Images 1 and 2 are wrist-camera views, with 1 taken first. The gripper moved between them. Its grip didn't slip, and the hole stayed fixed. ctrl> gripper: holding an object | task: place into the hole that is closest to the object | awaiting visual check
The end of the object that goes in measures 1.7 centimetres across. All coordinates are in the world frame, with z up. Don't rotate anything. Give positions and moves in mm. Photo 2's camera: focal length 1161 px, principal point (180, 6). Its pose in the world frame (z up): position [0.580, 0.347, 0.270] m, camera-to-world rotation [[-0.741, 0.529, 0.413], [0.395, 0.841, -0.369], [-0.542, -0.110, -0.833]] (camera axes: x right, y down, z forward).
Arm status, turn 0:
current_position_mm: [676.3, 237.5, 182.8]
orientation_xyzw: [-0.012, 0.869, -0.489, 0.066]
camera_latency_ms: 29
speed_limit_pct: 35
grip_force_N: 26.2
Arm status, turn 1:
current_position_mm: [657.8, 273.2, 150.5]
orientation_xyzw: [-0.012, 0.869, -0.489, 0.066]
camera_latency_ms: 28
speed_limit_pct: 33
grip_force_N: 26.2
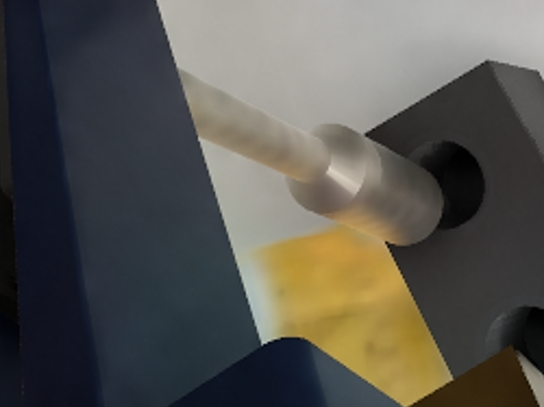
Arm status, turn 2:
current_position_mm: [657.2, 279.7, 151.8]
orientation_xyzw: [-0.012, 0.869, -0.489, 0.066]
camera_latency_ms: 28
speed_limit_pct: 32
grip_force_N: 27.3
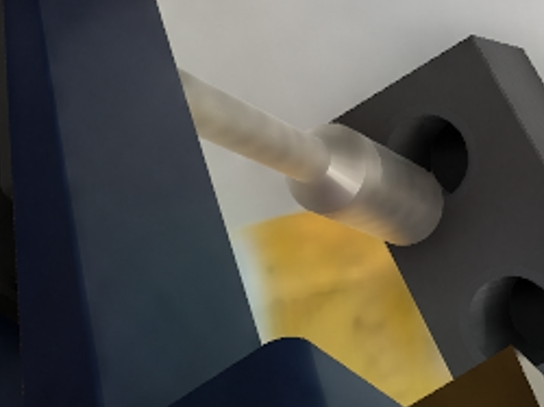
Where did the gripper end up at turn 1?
[657.8, 273.2, 150.5]
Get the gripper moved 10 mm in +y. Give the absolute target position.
[657.2, 289.7, 151.8]
